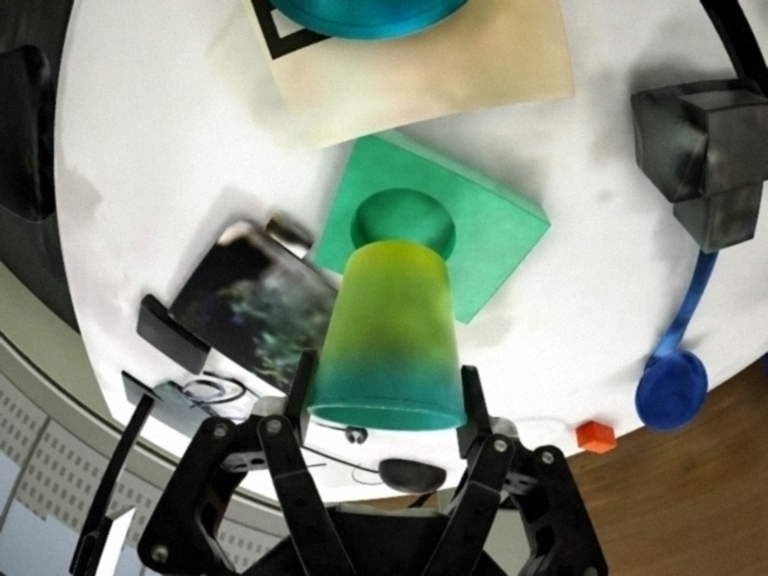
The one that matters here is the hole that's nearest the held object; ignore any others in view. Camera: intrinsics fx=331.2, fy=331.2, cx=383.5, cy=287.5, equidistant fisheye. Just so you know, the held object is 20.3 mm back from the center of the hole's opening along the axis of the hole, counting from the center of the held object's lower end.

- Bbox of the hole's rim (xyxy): [350, 187, 455, 277]
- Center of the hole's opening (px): (402, 236)
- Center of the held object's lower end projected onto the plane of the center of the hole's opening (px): (401, 247)
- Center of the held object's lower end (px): (397, 270)
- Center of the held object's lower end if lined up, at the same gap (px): (398, 258)
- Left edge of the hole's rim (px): (350, 227)
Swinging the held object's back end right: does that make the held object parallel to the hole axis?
No
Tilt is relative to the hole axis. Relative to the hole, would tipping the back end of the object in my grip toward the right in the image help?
No
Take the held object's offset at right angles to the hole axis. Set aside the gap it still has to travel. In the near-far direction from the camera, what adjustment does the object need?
Move it nearer the camera.
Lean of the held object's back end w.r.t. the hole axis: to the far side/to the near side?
Far side
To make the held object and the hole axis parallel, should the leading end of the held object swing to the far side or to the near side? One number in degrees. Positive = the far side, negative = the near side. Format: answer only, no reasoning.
+16
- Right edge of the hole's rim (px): (454, 246)
